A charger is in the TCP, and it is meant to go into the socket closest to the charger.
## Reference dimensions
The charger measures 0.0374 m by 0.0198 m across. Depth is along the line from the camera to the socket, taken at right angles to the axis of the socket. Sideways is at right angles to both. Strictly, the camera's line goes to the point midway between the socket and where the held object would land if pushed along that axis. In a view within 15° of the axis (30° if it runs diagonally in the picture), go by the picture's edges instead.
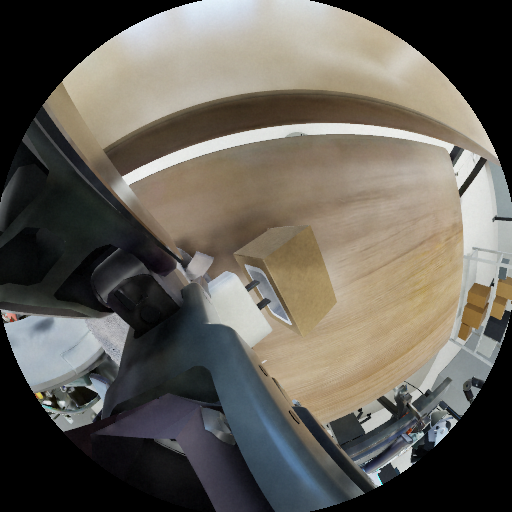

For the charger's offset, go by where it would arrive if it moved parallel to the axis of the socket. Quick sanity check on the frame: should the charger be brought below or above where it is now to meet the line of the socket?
Below
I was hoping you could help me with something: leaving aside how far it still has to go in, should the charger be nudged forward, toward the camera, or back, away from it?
back
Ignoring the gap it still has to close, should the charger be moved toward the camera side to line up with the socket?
No
